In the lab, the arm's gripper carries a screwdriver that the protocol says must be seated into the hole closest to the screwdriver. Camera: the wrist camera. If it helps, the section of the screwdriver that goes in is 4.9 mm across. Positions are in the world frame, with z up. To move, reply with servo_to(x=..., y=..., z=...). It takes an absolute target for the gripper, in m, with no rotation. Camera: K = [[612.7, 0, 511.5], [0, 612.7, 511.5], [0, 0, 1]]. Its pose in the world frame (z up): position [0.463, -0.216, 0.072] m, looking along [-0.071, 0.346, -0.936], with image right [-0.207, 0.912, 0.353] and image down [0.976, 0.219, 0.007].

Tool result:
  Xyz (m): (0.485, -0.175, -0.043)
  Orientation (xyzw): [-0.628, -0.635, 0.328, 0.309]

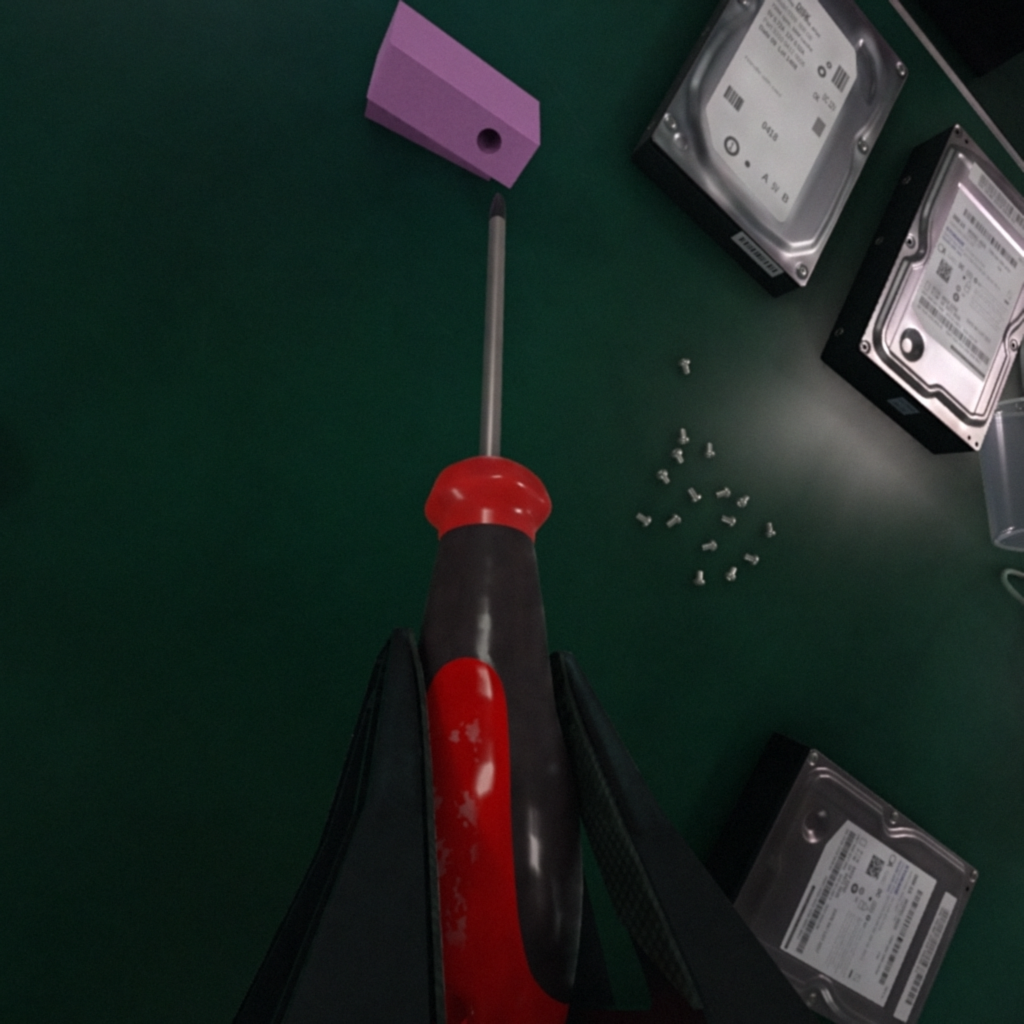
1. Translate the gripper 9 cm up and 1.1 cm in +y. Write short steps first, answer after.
Now at (0.485, -0.175, -0.043)
Move by (0.000, 0.011, 0.090)
x: 0.485 + 0.000 = 0.485
y: -0.175 + 0.011 = -0.164
z: -0.043 + 0.090 = 0.047
Answer: servo_to(x=0.485, y=-0.164, z=0.047)

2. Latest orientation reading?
[-0.628, -0.635, 0.328, 0.309]

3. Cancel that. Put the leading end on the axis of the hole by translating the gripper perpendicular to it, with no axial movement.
servo_to(x=0.486, y=-0.179, z=-0.044)
